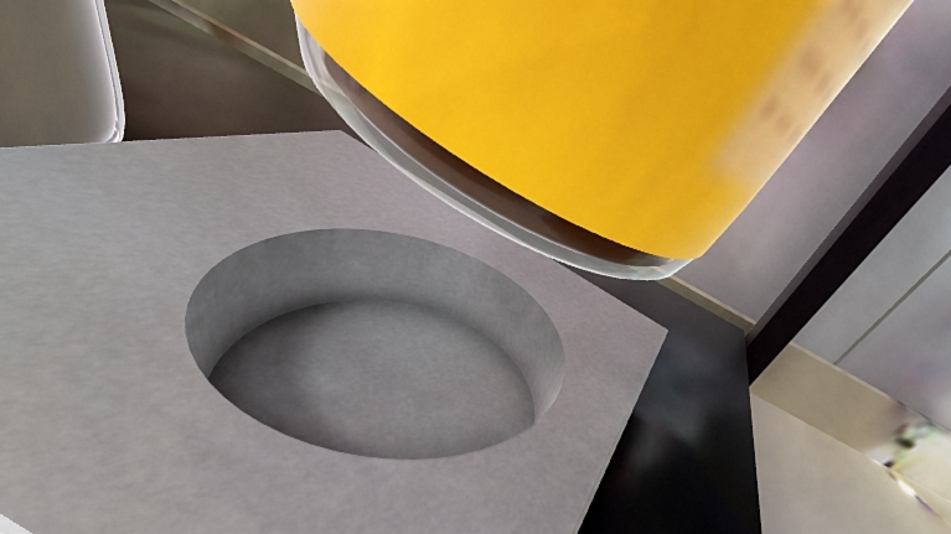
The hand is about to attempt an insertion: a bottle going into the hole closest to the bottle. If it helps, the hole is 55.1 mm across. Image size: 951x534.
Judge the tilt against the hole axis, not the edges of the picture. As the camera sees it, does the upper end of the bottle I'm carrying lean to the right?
Yes
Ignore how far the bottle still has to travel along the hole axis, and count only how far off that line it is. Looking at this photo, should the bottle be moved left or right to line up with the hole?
It should be moved left.
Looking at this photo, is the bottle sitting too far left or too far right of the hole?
It's sitting too far right.
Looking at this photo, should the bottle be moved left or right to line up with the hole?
It should be moved left.
